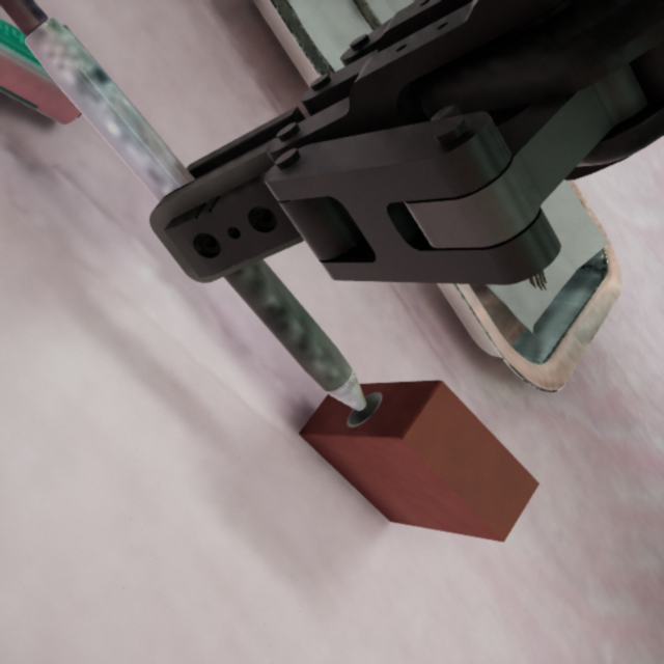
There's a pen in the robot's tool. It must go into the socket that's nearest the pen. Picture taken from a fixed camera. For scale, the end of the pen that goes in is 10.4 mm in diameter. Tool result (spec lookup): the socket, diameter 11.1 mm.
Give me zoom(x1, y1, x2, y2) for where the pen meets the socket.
zoom(240, 320, 420, 500)
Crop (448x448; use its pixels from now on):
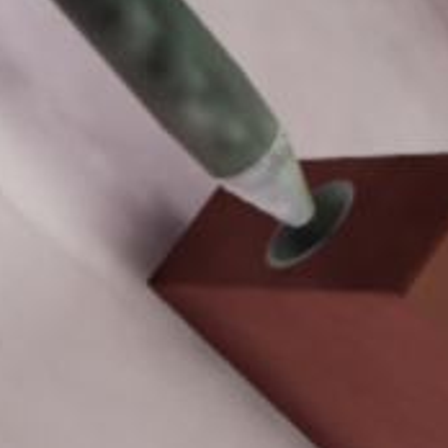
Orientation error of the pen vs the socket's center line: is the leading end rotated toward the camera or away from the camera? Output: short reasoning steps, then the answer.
Leading end at [305, 218]
20 mm back along its center line: [191, 85]
If it were straight, that would be at [179, 93]
The difference has a component of 2.2 px toward the camera
At about 3.16 px/mm, that's 2.2 / 3.16 = 0.7 mm
Its rear end leans asin(0.7 / 20) = 2° that way, so its leading end points away from the camera
Final answer: Away
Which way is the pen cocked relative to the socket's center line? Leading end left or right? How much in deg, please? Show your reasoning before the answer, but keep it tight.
Leading end at [305, 218]
20 mm back along its center line: [191, 85]
If it were straight, that would be at [179, 93]
The difference has a component of 13.4 px right
At about 9.62 px/mm, that's 13.4 / 9.62 = 1.4 mm
Its rear end leans asin(1.4 / 20) = 4° that way, so its leading end points left
Final answer: Left, 4°
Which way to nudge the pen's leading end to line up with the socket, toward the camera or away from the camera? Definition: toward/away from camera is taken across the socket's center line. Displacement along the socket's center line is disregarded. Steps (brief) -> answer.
Leading end at [305, 218], socket at [309, 223]
Gap along the axis ≈ 3.4 mm
Pushed straight in, it lands at [325, 239]
Its miss has a component of 22.9 px toward the camera
Scale that way ≈ 3.73 px/mm
Offset = 22.9 / 3.73 = 6.1 mm
Final answer: Away
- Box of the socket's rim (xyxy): [271, 184, 347, 261]
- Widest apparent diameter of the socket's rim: 101 px
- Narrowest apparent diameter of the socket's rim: 40 px
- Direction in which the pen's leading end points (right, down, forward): [0.60, 0.72, 0.35]
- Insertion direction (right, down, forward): [0.66, 0.68, 0.32]
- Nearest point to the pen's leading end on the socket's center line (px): [289, 202]
